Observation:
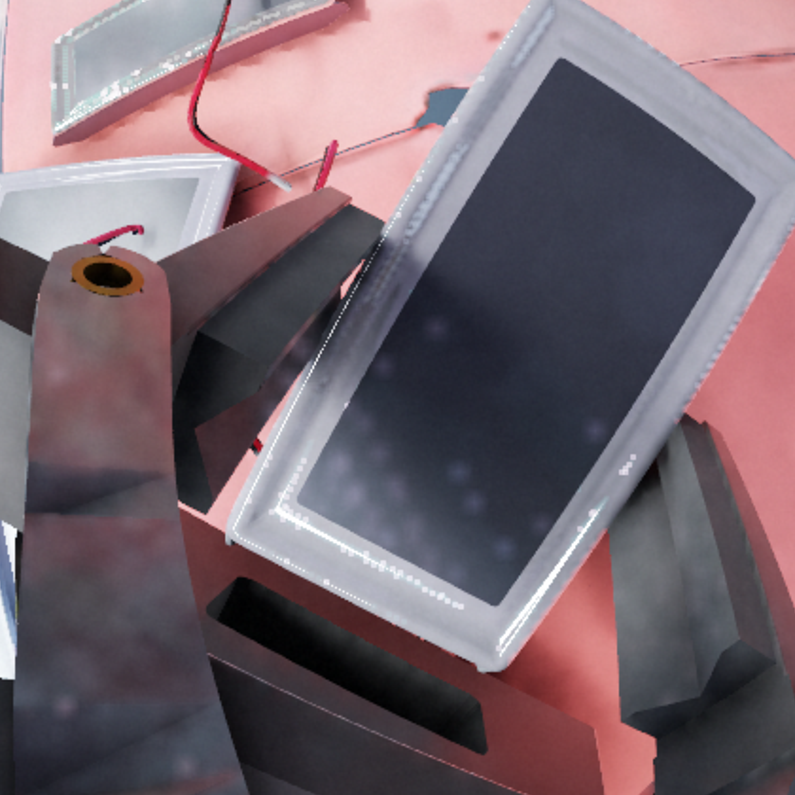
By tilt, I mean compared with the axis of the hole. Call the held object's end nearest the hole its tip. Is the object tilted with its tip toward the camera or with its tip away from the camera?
It's tilted 8.1° with its tip toward the camera.
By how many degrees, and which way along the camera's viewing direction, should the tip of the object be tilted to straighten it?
8.1° away from the camera
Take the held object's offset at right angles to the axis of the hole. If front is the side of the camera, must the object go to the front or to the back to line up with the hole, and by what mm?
To the front, 5.4 mm.
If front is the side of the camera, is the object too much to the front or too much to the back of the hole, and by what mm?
Too much to the back, 5.4 mm.
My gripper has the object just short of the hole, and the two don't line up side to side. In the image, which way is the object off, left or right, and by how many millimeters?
Left, 5.6 mm
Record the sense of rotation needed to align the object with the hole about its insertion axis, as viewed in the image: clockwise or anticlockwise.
clockwise
